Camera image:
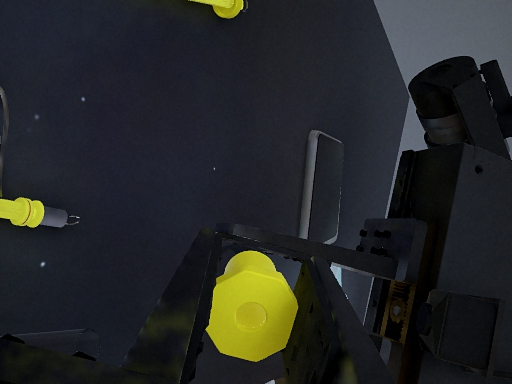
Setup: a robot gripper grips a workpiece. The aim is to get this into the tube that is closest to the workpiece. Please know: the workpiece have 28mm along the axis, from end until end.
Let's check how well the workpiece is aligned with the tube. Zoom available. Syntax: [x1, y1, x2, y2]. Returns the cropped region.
[210, 210, 330, 330]
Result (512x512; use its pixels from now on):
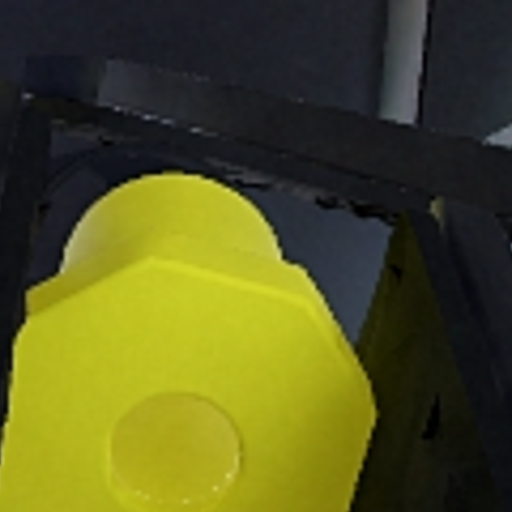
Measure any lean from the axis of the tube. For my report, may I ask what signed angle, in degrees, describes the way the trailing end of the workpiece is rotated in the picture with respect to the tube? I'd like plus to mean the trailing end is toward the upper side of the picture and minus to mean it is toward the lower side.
-18.6°
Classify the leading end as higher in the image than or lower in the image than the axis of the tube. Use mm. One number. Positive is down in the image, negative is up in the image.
1
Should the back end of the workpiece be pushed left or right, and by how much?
Right, 5.4°
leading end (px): [172, 277]
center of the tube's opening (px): [140, 265]
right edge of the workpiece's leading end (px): [283, 280]
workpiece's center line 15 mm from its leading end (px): [173, 363]
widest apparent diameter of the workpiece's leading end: 222 px
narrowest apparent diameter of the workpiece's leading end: 208 px
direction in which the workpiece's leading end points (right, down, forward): [-0.02, -0.20, 0.98]
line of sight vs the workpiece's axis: 21.4°
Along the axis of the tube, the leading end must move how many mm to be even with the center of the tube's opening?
Can't tell exactly from nearly end-on: probably 0 to 9 mm. A side view would settle it.
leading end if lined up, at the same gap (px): [147, 269]
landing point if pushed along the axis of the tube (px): [164, 273]
